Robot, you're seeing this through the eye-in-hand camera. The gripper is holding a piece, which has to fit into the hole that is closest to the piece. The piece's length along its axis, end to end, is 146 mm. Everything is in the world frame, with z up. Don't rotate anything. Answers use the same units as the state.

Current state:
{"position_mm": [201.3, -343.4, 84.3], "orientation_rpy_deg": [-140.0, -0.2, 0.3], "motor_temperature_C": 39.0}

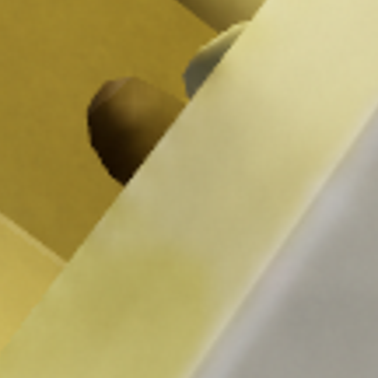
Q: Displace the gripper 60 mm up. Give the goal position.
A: [201.3, -343.4, 144.3]
